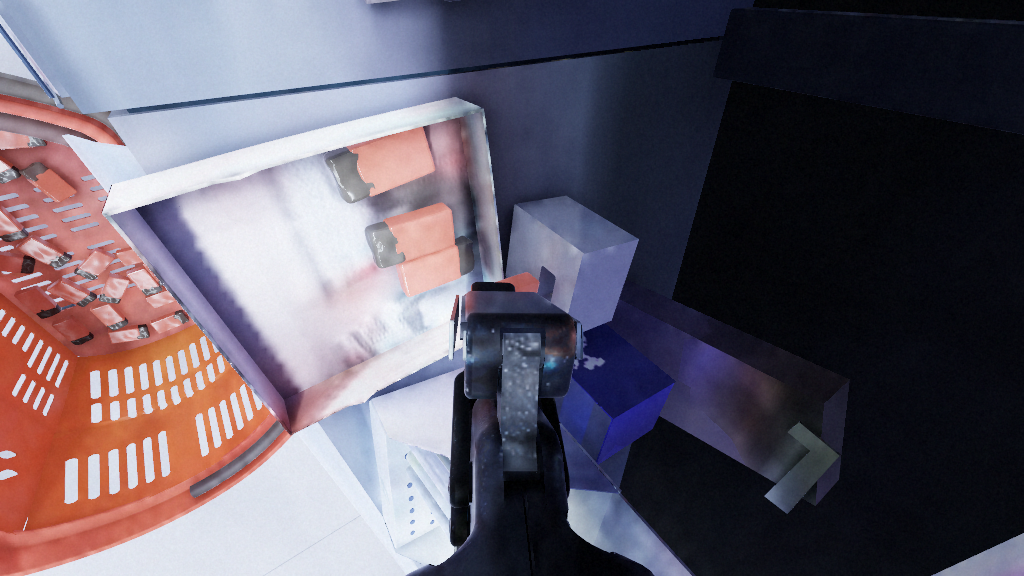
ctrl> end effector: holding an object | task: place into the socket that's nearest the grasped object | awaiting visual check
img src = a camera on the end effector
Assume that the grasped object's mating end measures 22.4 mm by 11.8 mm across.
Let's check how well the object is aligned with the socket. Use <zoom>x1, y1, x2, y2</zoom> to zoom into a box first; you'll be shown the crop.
<zoom>470, 220, 570, 320</zoom>
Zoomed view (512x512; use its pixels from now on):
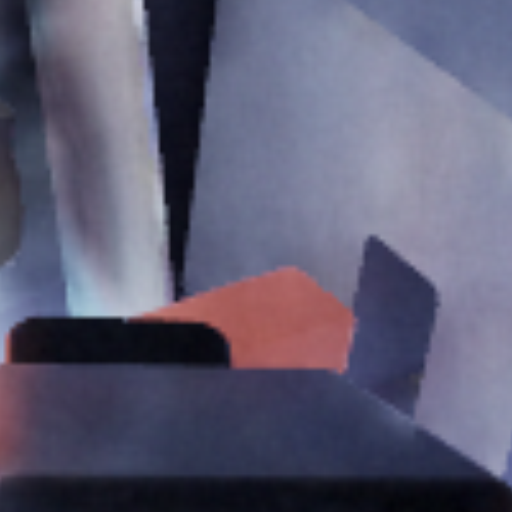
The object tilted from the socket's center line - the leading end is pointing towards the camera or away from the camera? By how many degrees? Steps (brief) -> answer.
Leading end at x=314, y=367
10 mm back along its center line: x=243, y=393
If it were straight, that would be at x=240, y=390
The difference has a component of 2.3 px towards the camera
At about 4.73 px/mm, that's 2.3 / 4.73 = 0.5 mm
Its back end leans asin(0.5 / 10) = 3° that way, so its leading end points away from the camera
Answer: 3 deg away
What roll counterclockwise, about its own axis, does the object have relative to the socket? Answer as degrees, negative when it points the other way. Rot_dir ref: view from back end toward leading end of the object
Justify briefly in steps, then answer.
Across its leading end, its midline runs from x=283, y=340 to x=347, y=394
Matched to the socket, that would run from x=283, y=341 to x=347, y=394
So it's rolled about 0°
Answer: 0
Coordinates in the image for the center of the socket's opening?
x=385, y=347
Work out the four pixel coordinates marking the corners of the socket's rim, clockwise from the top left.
x=366, y=228, x=441, y=290, x=404, y=464, x=335, y=399
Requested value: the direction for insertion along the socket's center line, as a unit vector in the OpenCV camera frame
[0.83, -0.24, 0.50]
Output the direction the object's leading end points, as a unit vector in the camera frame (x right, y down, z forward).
[0.79, -0.27, 0.54]
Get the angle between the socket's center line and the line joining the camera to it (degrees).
55
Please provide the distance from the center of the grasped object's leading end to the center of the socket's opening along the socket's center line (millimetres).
12.4
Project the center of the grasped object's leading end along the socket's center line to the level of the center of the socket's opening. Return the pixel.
x=402, y=340
